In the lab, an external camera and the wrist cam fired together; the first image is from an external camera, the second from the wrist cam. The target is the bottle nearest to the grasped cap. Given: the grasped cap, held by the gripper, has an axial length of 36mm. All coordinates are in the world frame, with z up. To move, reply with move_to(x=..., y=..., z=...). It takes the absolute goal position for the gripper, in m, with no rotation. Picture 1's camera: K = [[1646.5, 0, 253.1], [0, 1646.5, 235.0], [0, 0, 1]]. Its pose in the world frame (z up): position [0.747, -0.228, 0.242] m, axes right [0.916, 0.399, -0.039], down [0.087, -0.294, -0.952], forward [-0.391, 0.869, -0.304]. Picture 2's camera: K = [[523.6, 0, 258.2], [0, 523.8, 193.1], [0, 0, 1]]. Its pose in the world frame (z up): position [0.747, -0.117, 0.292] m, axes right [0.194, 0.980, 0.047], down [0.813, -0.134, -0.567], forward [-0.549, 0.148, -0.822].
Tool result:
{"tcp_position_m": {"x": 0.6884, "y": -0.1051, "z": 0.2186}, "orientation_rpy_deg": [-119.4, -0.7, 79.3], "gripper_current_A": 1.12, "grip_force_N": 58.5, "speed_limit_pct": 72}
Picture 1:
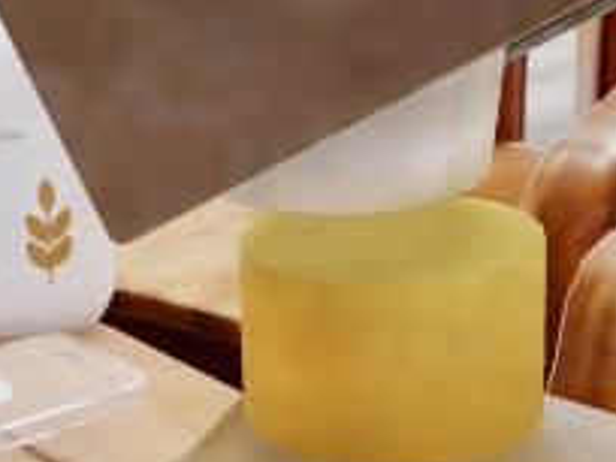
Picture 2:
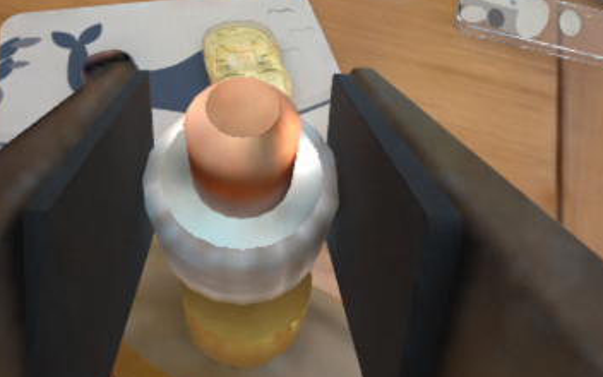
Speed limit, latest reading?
72%
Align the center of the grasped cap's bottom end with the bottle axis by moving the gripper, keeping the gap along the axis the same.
move_to(x=0.6961, y=-0.1054, z=0.2186)
